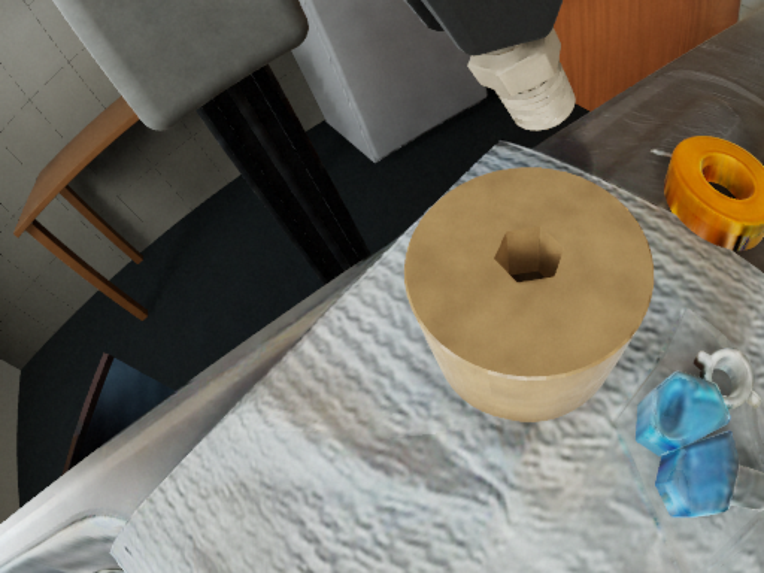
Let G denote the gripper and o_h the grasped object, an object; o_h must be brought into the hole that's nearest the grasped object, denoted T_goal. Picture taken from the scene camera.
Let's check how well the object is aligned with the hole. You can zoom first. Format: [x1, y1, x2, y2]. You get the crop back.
[240, 0, 650, 410]
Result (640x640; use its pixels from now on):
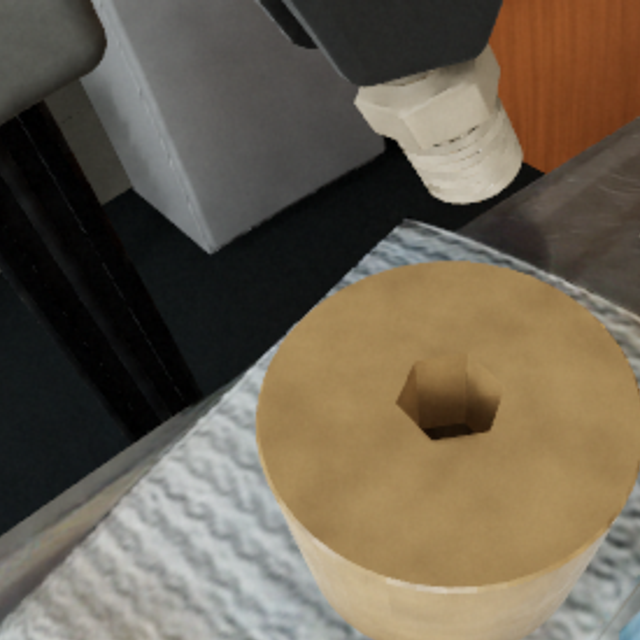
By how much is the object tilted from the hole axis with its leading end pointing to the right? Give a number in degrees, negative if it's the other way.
19
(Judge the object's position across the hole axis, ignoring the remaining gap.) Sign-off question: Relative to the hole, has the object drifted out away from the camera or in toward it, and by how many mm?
Out away from the camera, 10.8 mm
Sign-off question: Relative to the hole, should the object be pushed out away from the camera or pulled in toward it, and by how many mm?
In toward the camera, 10.8 mm
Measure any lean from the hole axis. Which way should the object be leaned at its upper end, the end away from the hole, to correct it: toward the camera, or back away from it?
Back away from it
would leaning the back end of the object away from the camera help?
yes
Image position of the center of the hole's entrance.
(451, 394)
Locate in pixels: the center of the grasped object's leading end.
(473, 166)
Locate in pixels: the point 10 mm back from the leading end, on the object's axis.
(443, 109)
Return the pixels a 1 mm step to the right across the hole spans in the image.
6.4
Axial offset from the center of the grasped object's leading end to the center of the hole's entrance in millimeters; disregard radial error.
33.9 mm
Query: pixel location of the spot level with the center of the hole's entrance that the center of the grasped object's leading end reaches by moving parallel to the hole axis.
(474, 342)
